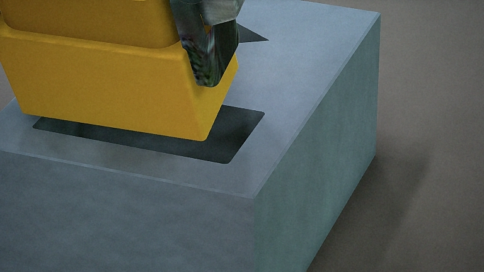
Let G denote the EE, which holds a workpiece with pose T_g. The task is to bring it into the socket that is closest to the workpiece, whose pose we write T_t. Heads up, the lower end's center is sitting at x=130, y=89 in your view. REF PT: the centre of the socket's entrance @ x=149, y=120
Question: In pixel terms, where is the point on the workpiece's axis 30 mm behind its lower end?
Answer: x=107, y=22

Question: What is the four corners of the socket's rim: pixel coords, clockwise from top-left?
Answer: x=77, y=79, x=266, y=112, x=228, y=164, x=30, y=127

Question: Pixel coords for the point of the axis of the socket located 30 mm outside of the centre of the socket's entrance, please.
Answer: x=146, y=33

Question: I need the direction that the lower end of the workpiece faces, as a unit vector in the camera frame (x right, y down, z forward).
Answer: [0.18, 0.64, 0.75]

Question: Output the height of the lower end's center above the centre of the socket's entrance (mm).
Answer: 10.4 mm

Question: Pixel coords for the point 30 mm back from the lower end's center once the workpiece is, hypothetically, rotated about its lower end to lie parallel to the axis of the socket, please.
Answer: x=126, y=1

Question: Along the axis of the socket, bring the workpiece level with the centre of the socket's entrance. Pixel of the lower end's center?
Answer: x=131, y=118

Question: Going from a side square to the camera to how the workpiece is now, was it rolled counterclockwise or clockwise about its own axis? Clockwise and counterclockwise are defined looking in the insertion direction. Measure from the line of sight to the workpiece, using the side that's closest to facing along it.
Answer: clockwise

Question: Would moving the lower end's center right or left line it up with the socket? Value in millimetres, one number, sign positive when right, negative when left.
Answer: 5.6

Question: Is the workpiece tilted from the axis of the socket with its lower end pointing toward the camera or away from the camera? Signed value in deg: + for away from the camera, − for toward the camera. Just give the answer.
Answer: 19

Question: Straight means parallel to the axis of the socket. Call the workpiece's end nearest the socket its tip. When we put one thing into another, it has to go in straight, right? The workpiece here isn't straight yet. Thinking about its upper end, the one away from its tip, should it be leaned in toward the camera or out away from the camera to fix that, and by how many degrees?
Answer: Out away from the camera, 19 degrees.

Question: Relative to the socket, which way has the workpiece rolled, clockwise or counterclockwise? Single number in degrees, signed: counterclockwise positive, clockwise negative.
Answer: -1

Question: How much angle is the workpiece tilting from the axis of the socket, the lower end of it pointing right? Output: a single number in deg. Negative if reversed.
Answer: 11

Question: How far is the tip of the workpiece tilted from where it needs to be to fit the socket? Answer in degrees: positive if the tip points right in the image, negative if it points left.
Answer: +11°

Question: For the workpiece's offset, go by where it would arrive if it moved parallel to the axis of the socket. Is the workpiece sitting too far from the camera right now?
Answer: Yes

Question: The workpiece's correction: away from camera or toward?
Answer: Toward the camera.
